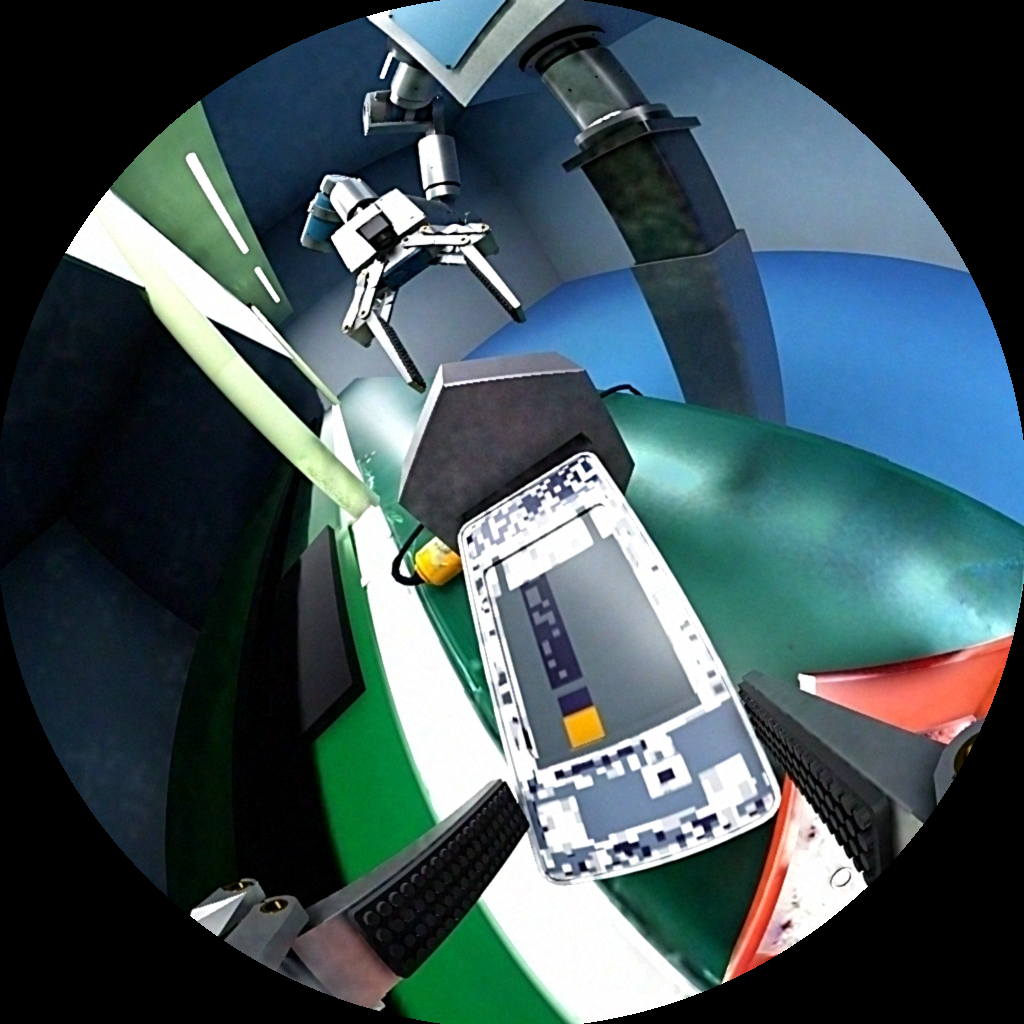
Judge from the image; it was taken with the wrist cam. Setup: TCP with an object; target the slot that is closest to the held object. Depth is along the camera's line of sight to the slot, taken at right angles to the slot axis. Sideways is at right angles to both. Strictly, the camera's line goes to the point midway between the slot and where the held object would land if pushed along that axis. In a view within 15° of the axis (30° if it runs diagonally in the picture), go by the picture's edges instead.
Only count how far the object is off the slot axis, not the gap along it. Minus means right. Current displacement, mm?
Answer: 2.2 mm
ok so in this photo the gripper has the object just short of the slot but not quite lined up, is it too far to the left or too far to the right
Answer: too far to the left
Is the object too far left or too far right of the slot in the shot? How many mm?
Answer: Left, 2.2 mm
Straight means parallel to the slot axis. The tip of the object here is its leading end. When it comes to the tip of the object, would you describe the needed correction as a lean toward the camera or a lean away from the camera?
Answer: Away
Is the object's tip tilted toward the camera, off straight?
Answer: Yes.
